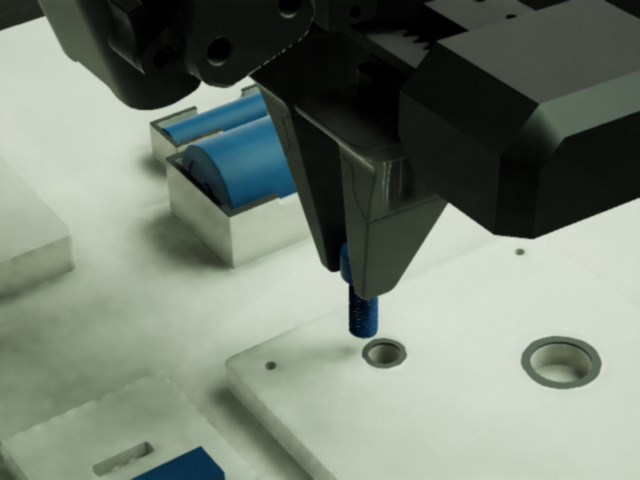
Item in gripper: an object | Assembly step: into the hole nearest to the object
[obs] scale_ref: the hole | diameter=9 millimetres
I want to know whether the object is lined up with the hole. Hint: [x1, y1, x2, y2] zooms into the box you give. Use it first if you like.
[300, 250, 440, 390]
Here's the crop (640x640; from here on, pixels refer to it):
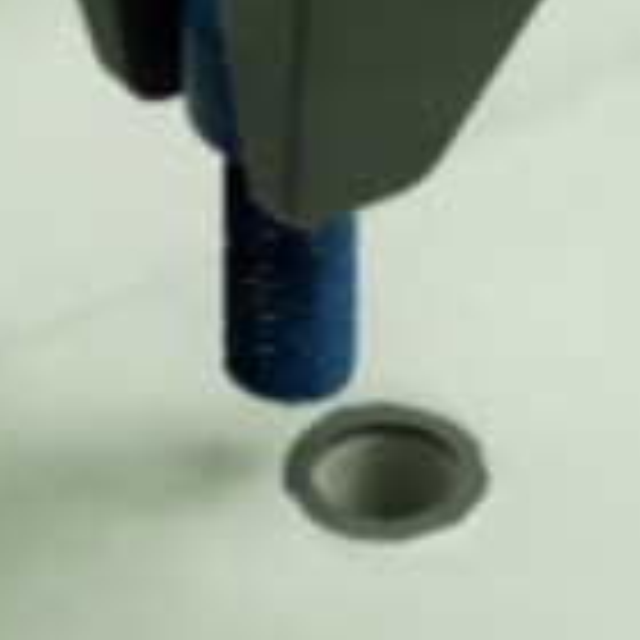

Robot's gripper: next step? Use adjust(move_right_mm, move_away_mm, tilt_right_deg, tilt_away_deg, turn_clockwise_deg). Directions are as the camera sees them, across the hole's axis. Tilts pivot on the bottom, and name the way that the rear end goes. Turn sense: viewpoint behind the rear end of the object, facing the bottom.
adjust(5.9, -2.3, -1, -1, 0)

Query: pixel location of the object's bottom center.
[290, 367]

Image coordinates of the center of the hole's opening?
[386, 471]

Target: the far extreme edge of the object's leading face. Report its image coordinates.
[290, 324]

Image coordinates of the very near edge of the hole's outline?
[386, 520]

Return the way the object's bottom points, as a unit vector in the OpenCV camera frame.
[0.01, 0.80, 0.59]

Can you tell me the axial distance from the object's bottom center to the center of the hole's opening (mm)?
7 mm

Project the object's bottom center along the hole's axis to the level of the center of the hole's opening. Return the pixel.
[291, 447]

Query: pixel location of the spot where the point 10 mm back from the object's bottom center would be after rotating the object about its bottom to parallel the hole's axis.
[288, 241]
